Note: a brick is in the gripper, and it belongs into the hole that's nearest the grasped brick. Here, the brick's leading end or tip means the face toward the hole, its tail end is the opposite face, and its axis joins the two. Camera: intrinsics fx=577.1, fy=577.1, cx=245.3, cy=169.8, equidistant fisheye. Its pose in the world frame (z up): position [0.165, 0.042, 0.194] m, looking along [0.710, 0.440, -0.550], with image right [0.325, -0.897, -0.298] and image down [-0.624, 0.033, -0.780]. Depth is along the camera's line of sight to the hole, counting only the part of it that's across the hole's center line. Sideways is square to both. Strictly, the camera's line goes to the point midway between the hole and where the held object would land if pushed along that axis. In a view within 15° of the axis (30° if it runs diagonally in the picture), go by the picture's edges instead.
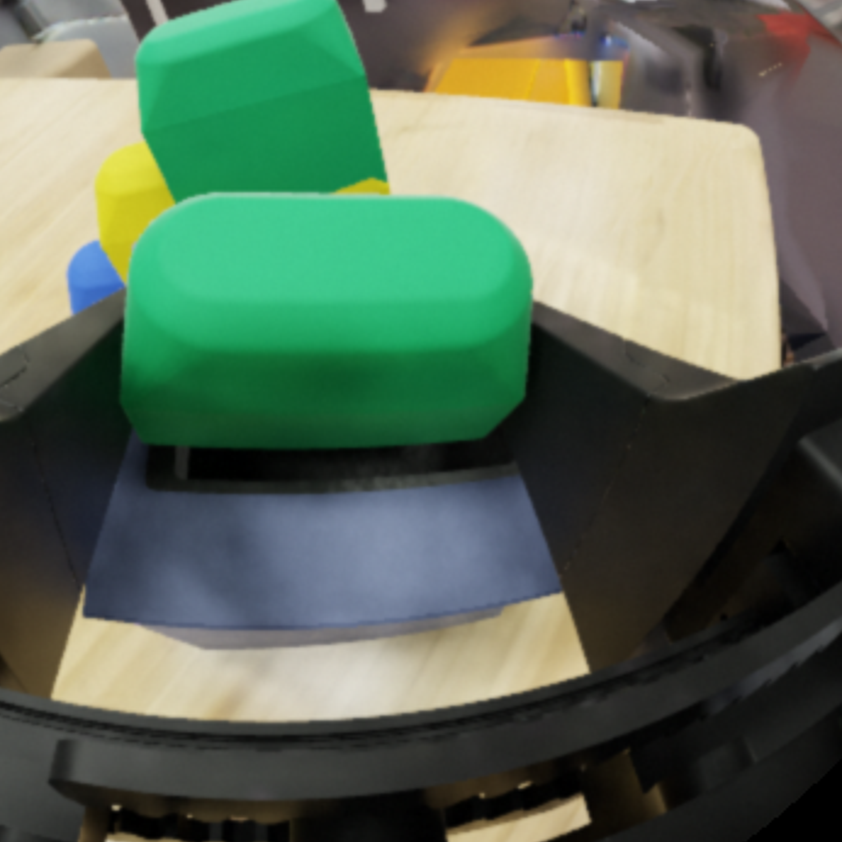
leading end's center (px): x=315, y=370
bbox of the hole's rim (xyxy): [173, 321, 518, 478]
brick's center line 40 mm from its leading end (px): x=343, y=246
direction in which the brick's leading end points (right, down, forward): [0.01, 0.70, 0.72]
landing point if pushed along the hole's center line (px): x=313, y=378
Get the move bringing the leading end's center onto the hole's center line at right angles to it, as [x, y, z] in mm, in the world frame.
[-2.4, -7.3, -2.8]
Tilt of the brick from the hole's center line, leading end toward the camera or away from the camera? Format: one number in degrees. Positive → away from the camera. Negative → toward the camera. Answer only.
1
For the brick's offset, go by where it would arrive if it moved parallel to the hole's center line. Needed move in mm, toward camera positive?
2.2 mm
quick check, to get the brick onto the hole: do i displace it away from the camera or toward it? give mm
toward the camera, 2.2 mm
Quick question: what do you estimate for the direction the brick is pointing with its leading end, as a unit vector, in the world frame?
[0.08, 0.33, -0.94]
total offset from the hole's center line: 8.2 mm
